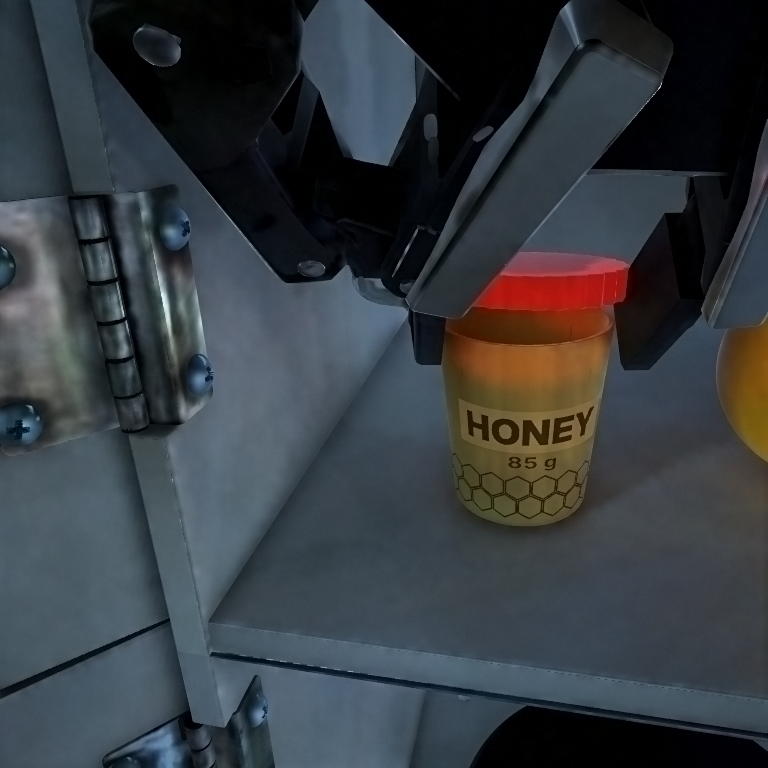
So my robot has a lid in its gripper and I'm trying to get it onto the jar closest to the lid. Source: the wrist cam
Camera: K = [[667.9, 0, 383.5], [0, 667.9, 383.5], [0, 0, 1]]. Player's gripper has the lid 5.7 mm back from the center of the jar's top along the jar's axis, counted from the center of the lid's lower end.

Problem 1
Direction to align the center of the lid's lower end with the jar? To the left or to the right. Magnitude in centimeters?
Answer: 0.0 cm

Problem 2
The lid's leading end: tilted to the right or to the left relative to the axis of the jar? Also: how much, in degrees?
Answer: 1° left

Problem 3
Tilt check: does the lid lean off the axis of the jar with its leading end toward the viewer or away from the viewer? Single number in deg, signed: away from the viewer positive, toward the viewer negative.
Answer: -6

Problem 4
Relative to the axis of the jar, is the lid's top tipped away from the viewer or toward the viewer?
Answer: away
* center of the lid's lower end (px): [525, 292]
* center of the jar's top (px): [523, 316]
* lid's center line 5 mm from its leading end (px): [526, 273]
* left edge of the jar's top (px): [437, 315]
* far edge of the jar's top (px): [524, 292]
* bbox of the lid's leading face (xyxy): [429, 278, 627, 311]
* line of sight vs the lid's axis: 80°
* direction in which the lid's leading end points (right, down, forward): [0.01, 0.95, 0.30]
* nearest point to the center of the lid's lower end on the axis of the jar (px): [524, 295]
